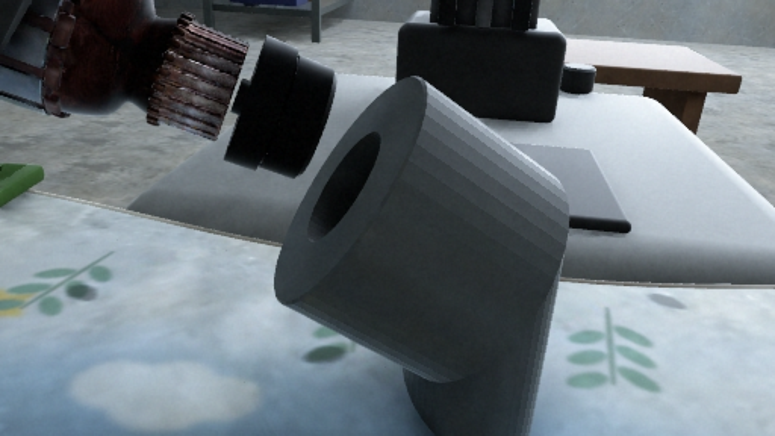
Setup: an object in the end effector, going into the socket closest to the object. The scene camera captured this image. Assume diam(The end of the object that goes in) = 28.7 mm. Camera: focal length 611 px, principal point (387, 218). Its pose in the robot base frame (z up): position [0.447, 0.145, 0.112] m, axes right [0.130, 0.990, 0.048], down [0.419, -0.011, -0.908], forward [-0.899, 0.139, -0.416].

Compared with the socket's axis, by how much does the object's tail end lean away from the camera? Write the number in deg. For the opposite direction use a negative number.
3

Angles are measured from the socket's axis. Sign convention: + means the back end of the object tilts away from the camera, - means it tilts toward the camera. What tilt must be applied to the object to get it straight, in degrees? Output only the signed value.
-3

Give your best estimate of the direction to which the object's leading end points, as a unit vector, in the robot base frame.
[-0.01, 0.93, -0.36]

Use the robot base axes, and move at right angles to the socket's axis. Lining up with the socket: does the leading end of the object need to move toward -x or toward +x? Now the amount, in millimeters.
+x, 2.7 mm
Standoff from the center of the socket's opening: 12.4 mm
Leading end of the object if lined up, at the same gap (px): (297, 157)
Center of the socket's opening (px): (342, 185)
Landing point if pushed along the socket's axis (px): (361, 154)

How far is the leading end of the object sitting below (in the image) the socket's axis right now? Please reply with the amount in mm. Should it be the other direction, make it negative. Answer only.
-8.4

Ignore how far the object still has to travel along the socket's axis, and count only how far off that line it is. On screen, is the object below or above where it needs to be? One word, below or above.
above
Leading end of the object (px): (317, 126)

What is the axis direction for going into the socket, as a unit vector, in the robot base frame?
[0.00, 0.83, -0.55]
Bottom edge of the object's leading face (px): (297, 180)
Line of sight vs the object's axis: 82°
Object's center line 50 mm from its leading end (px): (87, 38)
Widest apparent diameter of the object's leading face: 117 px
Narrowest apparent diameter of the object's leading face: 16 px
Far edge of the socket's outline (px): (330, 176)
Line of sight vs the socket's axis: 75°
